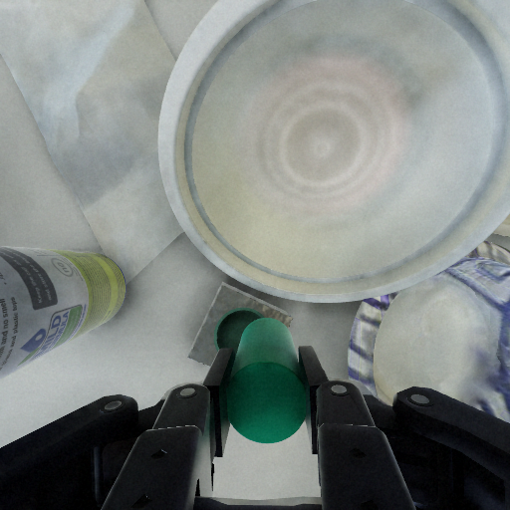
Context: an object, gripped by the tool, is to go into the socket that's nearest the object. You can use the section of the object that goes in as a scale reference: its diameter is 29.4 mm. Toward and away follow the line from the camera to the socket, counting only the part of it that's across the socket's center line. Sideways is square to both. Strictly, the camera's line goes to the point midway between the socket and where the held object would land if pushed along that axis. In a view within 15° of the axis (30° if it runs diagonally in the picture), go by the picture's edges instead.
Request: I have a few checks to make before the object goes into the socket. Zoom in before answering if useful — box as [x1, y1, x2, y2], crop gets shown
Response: [210, 250, 370, 410]
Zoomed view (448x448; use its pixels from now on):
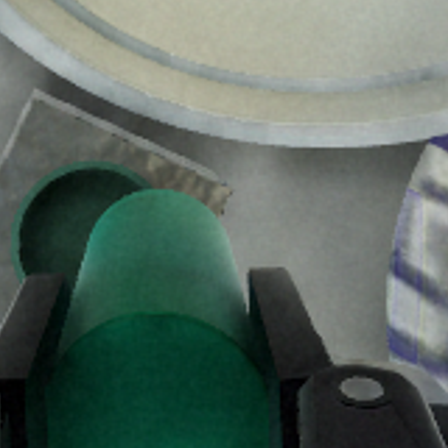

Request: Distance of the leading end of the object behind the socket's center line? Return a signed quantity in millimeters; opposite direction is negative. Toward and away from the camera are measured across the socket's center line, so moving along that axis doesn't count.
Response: 5.7

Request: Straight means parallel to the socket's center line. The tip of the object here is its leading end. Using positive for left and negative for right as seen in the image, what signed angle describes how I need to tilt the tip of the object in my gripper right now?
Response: 10°

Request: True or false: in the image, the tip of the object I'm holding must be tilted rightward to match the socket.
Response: False
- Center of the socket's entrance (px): [91, 240]
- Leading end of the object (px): [159, 259]
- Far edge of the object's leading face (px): [186, 326]
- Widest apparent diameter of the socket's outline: 148 px
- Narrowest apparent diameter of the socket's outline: 142 px
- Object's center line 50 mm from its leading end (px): [158, 389]
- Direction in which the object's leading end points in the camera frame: [0.05, -0.03, 1.00]
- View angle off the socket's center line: 16°
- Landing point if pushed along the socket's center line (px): [150, 243]
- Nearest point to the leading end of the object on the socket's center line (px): [96, 257]
